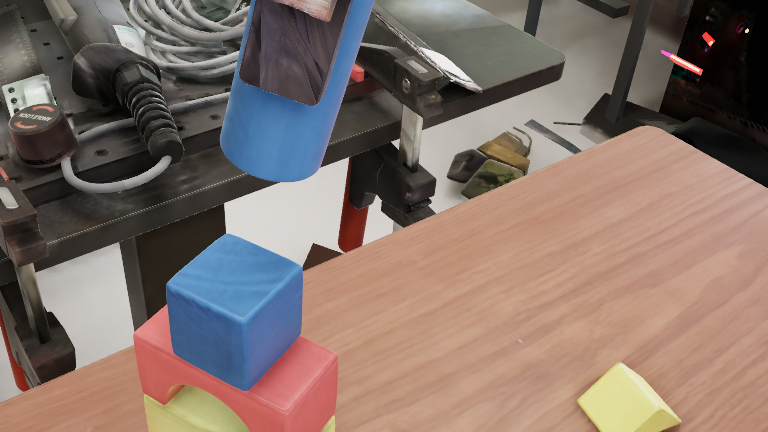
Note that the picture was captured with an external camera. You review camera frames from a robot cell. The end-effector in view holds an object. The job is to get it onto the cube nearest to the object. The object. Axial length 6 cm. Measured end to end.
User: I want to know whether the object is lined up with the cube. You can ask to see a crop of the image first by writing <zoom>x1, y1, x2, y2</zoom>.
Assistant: <zoom>60, 42, 450, 432</zoom>
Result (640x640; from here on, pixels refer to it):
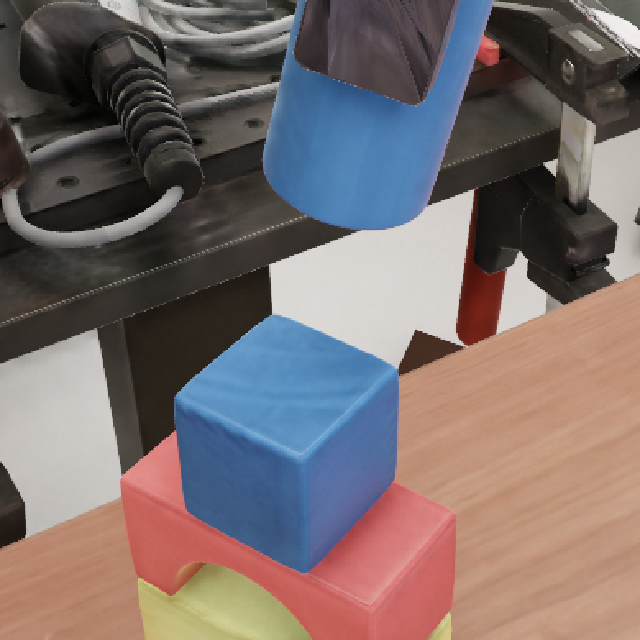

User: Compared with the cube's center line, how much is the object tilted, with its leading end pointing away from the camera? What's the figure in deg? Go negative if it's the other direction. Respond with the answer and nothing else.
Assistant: 3.1

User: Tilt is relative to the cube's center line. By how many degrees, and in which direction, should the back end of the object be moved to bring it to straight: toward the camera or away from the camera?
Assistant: 3.1°, away from the camera

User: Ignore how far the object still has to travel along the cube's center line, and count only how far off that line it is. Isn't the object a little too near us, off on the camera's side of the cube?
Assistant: No

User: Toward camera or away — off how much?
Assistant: 17.7 mm away from the camera.

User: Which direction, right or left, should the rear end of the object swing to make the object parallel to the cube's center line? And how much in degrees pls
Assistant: 12.4° left

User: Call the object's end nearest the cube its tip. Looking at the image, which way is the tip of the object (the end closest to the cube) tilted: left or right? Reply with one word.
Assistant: left
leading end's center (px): (346, 178)
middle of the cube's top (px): (287, 379)
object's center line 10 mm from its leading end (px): (358, 132)
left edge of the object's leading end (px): (260, 165)
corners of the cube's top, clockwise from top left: (166, 394), (273, 306), (403, 363), (303, 461)
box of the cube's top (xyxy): [166, 306, 403, 461]
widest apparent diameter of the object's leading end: 172 px
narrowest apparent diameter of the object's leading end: 97 px
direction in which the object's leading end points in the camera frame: [-0.29, 0.75, 0.60]
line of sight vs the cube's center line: 48.5°
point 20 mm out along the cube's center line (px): (283, 290)
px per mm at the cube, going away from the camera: 3.7
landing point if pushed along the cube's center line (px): (348, 314)
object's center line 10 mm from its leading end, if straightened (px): (345, 130)
